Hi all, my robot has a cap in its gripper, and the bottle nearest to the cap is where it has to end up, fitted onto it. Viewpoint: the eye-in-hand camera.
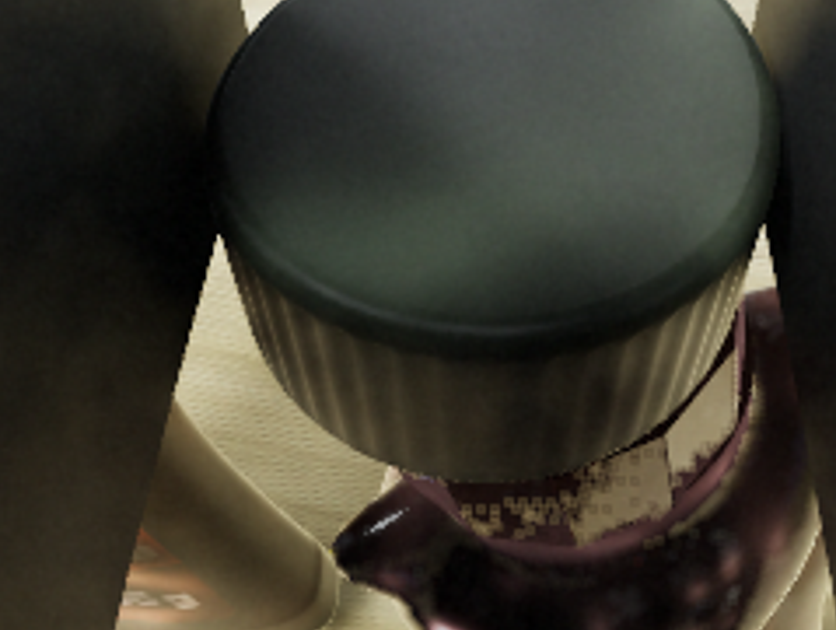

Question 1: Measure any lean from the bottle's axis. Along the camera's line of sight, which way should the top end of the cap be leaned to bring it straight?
Away from the camera
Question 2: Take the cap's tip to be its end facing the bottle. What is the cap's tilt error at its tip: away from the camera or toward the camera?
The tip is off by 5° away from the camera.
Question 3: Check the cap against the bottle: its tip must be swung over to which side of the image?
Right
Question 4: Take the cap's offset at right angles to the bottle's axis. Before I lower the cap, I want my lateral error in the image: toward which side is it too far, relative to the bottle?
The left.
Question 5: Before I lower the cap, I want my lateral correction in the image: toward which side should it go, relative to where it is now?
The right.
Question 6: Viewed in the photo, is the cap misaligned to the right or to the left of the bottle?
Left
